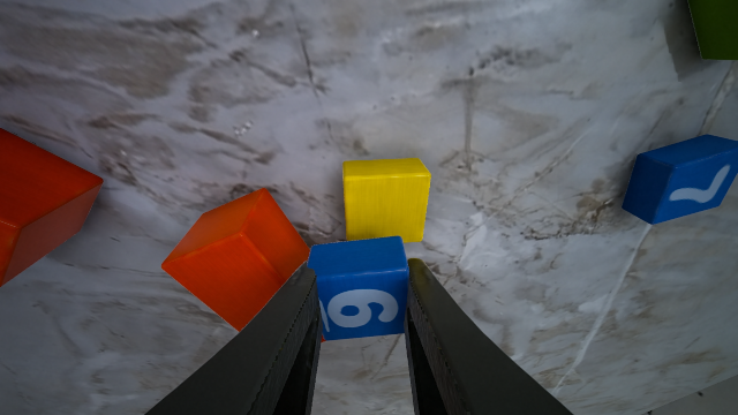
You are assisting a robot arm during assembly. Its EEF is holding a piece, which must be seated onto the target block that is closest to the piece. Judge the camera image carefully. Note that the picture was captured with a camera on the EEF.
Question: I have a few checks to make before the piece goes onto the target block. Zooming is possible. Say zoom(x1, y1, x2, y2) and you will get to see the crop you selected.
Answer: zoom(250, 120, 520, 390)
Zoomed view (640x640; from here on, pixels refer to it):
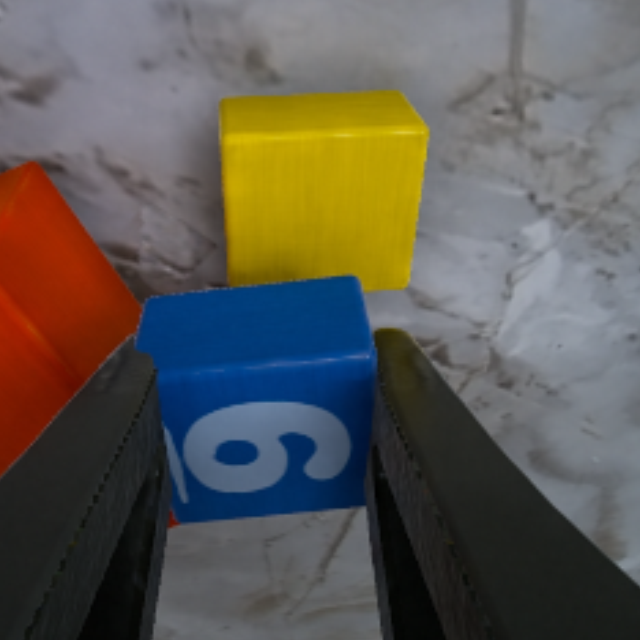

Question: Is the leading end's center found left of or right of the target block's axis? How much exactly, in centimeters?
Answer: left, 1.21 cm

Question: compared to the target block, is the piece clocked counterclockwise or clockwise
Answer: counterclockwise

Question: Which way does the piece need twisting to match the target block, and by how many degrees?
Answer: Clockwise, 6.6°

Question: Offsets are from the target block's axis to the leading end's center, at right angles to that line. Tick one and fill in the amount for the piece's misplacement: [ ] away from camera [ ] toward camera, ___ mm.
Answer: Away from camera, 12.6 mm

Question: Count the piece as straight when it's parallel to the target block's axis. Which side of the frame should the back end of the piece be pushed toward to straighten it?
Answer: Right

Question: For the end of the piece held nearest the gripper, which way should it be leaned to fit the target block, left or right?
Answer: right

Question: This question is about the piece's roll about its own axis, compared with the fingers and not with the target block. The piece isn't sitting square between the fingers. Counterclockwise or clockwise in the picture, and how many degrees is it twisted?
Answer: Counterclockwise, 7.1°

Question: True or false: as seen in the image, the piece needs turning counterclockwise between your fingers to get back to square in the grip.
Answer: False
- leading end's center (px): (265, 359)
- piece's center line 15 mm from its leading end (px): (265, 451)
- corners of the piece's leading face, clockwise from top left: (142, 292), (359, 268), (369, 415), (186, 434)
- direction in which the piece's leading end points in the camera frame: [-0.03, -0.52, 0.85]
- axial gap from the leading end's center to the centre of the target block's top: 1.19 cm
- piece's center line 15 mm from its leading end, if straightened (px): (275, 451)
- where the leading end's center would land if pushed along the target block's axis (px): (258, 303)
